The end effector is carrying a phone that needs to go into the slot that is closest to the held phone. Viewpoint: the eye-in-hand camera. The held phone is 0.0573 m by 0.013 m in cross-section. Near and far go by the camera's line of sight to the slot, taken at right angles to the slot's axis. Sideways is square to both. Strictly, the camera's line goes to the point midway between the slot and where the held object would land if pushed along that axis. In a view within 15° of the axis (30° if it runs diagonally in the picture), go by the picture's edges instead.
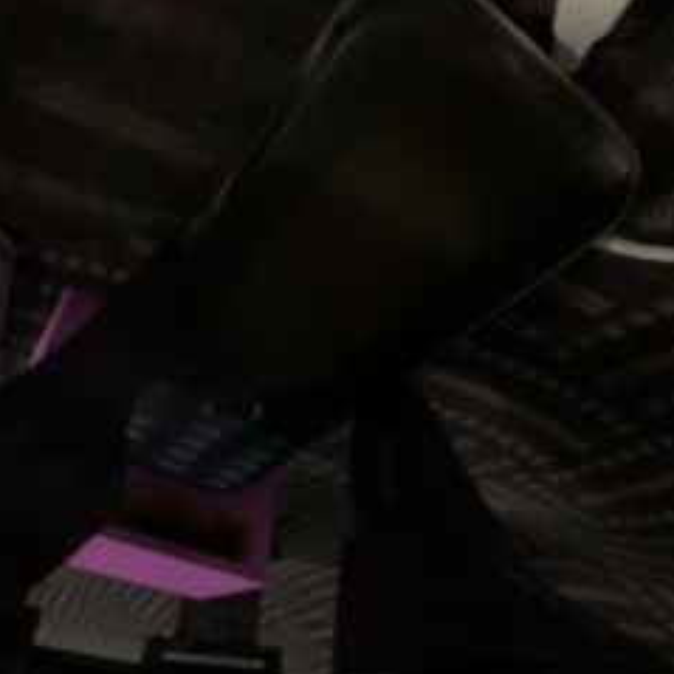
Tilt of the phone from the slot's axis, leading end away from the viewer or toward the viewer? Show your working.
Leading end at (157, 460)
50 mm back along its center line: (238, 379)
If it were straight, that would be at (240, 402)
The difference has a component of 11.9 px away from the viewer
At about 3.03 px/mm, that's 11.9 / 3.03 = 3.9 mm
Its tail end leans asin(3.9 / 50) = 4° that way, so its leading end points toward the viewer
Answer: Toward
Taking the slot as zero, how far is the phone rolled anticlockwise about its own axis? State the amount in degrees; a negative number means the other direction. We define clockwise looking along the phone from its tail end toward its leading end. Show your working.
Across its leading end, its midline runs from (91, 436) to (218, 482)
Matched to the slot, that would run from (91, 437) to (218, 482)
So it's rolled about 1° clockwise
Answer: -1
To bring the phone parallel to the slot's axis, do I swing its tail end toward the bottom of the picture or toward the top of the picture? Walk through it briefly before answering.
Leading end at (157, 460)
50 mm back along its center line: (238, 379)
If it were straight, that would be at (240, 402)
The difference has a component of 21.9 px toward the top of the picture
At about 3.97 px/mm, that's 21.9 / 3.97 = 5.5 mm
Its tail end leans asin(5.5 / 50) = 6° that way, so its leading end points toward the bottom of the picture
Answer: Down
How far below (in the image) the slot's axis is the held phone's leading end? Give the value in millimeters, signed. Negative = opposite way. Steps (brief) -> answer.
Leading end at (157, 460), slot at (165, 516)
Gap along the axis ≈ 3.7 mm
Pushed straight in, it lands at (153, 464)
Its miss has a component of 51.5 px toward the top of the picture
Scale that way ≈ 3.13 px/mm
Offset = 51.5 / 3.13 = 16.5 mm
Answer: -16.5
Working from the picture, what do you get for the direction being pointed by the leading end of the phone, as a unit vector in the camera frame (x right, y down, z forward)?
[-0.52, 0.50, 0.69]
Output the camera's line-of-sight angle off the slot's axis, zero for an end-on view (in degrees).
27
